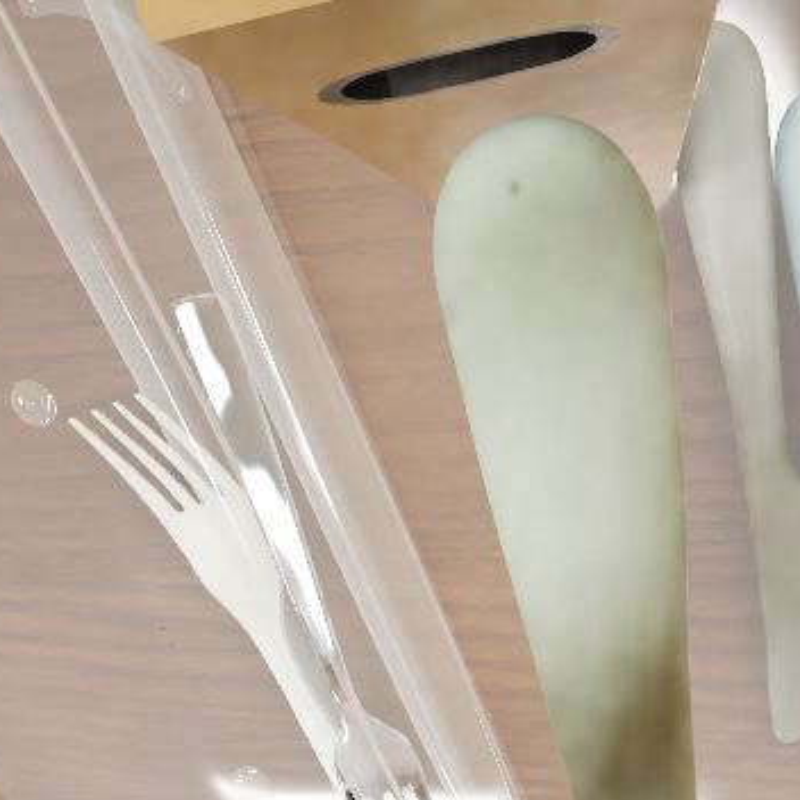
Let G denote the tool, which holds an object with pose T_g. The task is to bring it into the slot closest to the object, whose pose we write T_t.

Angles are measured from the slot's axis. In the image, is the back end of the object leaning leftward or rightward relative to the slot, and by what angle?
Leftward, 2°

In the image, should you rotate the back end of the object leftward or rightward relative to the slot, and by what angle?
Rightward, 2°

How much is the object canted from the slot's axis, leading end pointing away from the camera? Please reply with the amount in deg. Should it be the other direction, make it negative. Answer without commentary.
+11

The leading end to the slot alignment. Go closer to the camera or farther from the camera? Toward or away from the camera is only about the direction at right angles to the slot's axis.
closer

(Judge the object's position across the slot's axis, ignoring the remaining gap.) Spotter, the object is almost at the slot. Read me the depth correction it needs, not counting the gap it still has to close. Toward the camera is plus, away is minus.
+3 mm
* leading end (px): (524, 120)
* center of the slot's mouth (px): (468, 67)
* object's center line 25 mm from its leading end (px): (570, 393)
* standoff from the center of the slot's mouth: 4 mm
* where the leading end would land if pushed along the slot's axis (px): (514, 69)
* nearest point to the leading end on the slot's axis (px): (479, 120)
